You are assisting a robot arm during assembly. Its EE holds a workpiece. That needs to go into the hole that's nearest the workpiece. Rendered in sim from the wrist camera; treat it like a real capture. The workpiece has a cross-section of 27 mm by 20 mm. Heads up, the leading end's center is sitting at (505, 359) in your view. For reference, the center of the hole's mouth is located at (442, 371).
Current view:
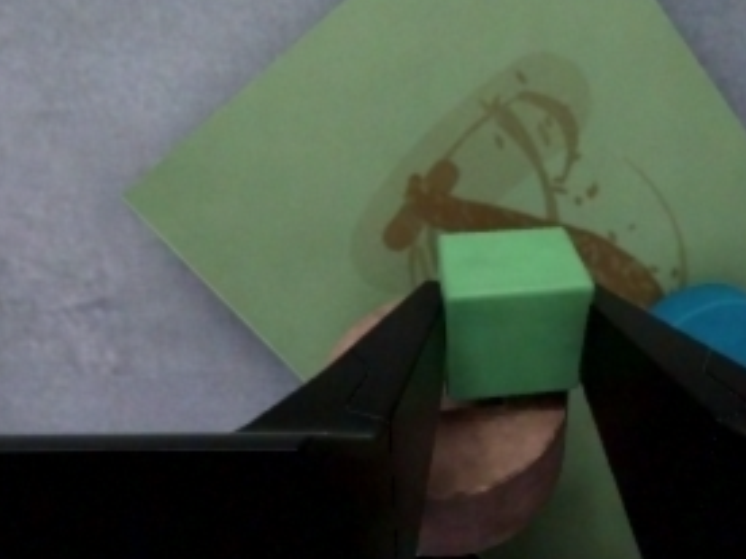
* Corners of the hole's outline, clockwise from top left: (387, 341), (497, 334), (507, 405), (378, 414)
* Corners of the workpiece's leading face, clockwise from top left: (439, 331), (553, 322), (580, 391), (446, 404)
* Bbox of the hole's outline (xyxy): [378, 334, 507, 414]
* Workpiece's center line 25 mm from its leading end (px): (510, 265)
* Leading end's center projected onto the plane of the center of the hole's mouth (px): (505, 385)

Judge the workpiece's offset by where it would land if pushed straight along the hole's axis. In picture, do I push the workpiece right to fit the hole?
No

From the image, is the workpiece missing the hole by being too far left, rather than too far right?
No

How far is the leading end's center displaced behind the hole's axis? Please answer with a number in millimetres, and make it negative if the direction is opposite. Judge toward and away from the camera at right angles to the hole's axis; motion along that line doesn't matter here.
-5.0

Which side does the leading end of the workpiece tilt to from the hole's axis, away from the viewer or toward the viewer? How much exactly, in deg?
Toward, 1.2°

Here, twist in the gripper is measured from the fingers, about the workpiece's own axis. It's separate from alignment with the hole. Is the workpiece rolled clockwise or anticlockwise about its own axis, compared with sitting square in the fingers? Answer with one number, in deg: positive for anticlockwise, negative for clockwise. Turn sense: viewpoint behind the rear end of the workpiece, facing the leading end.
6.1

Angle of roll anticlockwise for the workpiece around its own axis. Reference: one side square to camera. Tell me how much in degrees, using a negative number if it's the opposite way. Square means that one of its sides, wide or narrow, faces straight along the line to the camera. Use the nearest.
13.5

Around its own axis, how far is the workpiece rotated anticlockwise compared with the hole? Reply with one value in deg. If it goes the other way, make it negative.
4.2
